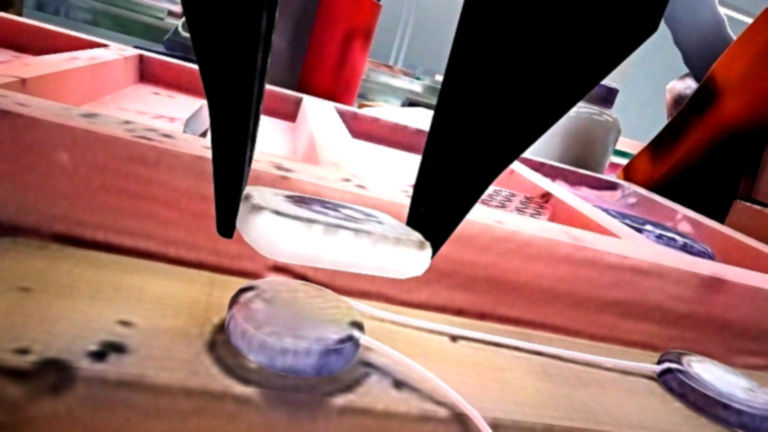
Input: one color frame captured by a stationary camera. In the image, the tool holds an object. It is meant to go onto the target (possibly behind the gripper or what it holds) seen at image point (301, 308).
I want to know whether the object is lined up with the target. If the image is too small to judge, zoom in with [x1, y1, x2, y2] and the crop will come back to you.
[150, 92, 490, 432]
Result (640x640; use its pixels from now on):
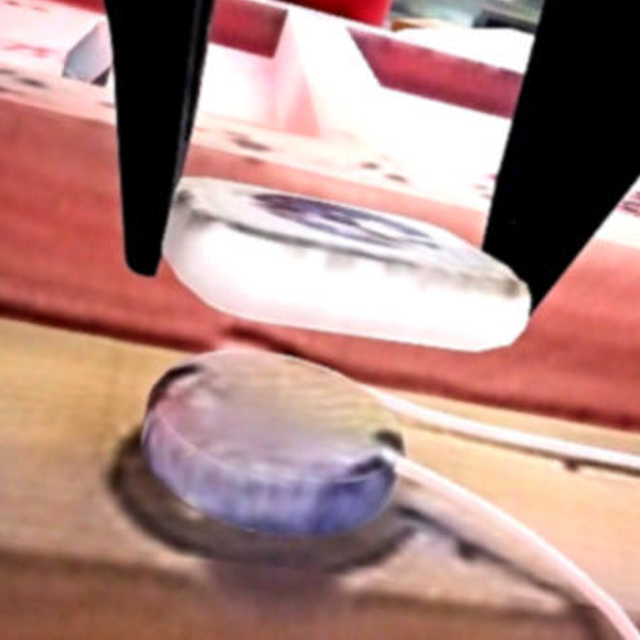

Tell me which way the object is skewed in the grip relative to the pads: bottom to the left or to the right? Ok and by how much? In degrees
0°

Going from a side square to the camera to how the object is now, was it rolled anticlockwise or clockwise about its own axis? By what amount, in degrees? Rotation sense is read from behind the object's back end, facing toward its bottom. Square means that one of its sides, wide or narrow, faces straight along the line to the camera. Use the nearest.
Anticlockwise, 21°

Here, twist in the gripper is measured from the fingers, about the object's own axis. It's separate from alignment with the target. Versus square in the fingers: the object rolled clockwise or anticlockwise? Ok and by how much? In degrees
Anticlockwise, 14°

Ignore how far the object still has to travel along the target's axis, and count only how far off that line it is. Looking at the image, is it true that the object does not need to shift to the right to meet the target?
Yes

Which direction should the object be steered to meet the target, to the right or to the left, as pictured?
It should be steered to the left.

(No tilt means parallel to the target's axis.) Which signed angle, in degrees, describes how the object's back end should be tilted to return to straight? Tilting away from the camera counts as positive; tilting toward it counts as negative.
-8°

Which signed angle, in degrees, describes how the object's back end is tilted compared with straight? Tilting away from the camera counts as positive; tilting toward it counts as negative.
+8°
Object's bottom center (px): (328, 299)
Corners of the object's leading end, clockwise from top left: (144, 238), (420, 285), (530, 365), (193, 319)
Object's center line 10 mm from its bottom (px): (347, 226)
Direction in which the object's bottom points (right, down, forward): [-0.26, 0.96, 0.14]
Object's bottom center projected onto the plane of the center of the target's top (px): (298, 410)
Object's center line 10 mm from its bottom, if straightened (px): (347, 228)
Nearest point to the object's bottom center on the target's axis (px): (315, 295)
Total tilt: 8°
